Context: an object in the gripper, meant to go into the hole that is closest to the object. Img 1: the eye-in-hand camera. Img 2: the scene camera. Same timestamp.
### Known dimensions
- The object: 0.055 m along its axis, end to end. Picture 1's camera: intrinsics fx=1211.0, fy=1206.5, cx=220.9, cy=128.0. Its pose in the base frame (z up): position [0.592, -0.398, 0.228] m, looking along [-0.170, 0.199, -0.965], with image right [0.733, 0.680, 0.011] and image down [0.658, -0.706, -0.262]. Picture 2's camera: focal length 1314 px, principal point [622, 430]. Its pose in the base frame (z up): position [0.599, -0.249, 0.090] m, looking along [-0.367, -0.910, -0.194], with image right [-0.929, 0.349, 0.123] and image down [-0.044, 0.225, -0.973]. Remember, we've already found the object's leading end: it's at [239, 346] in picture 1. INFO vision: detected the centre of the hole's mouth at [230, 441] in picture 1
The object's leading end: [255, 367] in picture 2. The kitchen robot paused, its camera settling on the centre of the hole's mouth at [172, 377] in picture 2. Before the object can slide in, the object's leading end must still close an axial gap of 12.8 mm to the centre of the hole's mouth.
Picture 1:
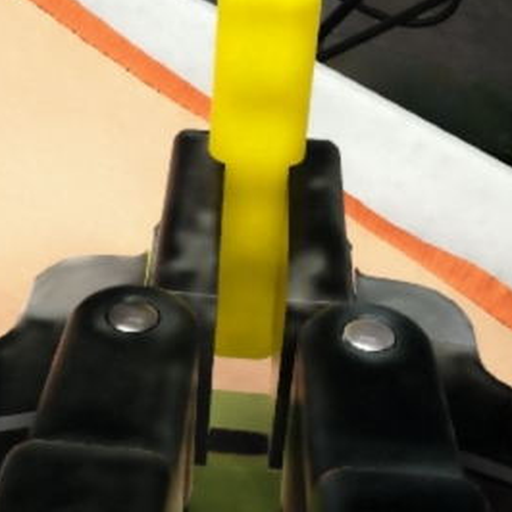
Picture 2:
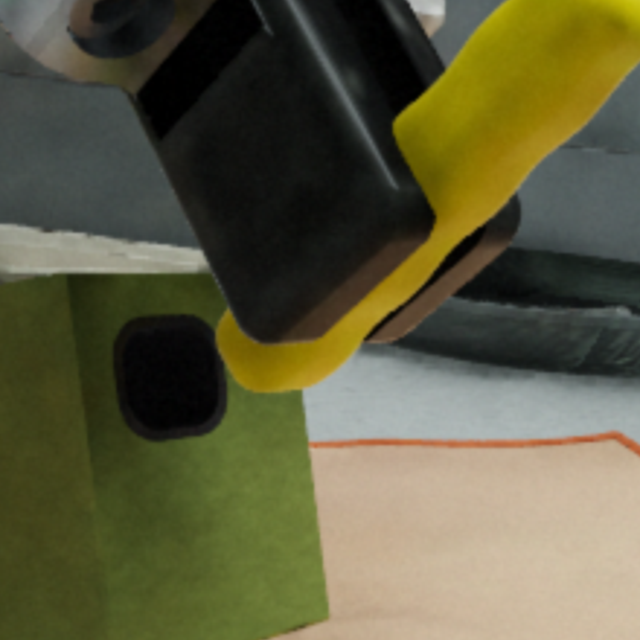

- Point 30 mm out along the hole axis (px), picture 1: [250, 217]
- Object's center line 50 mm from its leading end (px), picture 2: [586, 18]
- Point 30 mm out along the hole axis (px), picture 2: [384, 349]
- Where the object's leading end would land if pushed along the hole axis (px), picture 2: [171, 378]
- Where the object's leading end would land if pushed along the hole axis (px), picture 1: [231, 441]
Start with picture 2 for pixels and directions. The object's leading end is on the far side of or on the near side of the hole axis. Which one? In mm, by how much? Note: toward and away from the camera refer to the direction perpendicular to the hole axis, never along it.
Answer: Near side, 0.2 mm
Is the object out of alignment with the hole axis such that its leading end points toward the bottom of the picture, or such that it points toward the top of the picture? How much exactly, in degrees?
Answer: Down, 30.2°
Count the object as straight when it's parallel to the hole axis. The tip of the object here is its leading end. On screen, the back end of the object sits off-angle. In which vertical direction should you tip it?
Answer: Down
